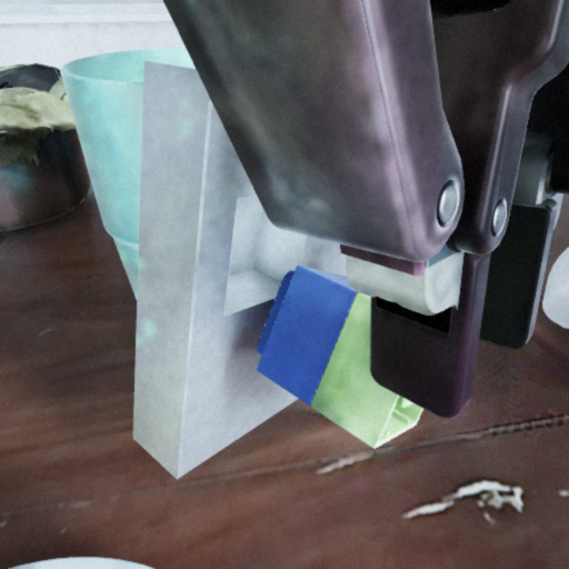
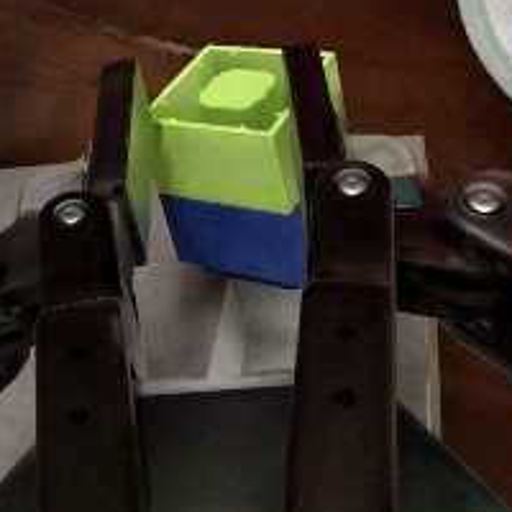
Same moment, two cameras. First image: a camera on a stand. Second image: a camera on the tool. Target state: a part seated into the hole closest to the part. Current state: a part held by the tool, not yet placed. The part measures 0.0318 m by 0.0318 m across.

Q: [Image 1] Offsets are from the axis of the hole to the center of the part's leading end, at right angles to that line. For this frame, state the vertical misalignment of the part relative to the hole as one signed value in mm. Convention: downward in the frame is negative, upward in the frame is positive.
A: -14.3 mm
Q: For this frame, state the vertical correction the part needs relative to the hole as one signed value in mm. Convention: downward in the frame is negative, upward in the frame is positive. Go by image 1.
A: +14.3 mm
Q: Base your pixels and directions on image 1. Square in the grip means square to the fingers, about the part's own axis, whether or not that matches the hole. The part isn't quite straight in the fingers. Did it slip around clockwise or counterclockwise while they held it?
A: It slipped around clockwise, 29 degrees.
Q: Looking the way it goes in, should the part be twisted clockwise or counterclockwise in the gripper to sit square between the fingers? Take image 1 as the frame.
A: It should be twisted counterclockwise in the gripper.
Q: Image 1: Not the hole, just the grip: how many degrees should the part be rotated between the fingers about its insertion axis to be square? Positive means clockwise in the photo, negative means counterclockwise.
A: -29°
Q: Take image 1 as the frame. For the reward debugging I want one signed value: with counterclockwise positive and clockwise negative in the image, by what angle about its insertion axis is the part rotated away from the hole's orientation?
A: -18°
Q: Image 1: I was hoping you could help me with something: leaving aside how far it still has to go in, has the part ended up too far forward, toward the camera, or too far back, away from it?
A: back
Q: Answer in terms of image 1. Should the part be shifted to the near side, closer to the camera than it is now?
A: Yes
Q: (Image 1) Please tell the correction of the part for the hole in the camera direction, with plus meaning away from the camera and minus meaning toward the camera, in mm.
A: -12.8 mm
